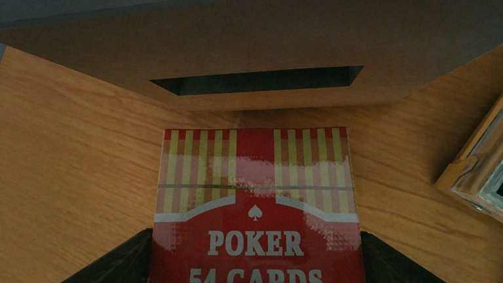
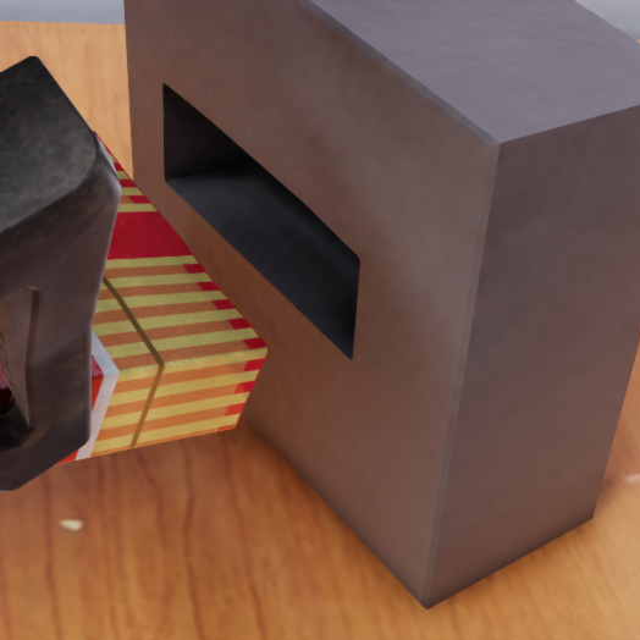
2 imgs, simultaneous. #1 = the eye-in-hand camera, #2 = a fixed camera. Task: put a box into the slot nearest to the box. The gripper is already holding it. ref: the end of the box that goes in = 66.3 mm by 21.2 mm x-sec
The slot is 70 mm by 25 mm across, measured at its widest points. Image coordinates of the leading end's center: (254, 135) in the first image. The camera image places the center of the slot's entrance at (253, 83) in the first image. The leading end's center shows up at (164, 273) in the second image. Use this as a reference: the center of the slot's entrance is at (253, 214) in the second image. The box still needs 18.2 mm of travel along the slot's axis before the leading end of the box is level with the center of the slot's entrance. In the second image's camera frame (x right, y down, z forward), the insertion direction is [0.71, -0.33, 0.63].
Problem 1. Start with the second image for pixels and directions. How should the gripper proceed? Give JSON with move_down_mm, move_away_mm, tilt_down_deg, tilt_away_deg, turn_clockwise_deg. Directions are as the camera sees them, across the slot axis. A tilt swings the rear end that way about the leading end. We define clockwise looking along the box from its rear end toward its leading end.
{"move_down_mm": -6.2, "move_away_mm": -6.7, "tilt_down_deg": 10, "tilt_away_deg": 11, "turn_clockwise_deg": -9}
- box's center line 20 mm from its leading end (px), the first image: (255, 187)
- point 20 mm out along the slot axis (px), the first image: (254, 138)
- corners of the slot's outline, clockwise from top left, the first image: (145, 79), (366, 63), (349, 86), (179, 95)
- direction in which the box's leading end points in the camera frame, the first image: [0.00, -0.95, 0.30]
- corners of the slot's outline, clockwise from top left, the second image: (161, 76), (361, 253), (352, 361), (164, 181)
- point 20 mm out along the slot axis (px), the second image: (158, 240)
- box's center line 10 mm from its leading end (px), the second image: (116, 277)
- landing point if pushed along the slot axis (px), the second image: (249, 248)
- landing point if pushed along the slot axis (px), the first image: (254, 89)

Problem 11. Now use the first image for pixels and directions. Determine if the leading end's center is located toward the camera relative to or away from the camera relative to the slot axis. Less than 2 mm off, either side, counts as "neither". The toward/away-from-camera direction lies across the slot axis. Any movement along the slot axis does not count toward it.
away

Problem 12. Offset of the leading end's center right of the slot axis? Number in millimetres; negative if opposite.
+0.2
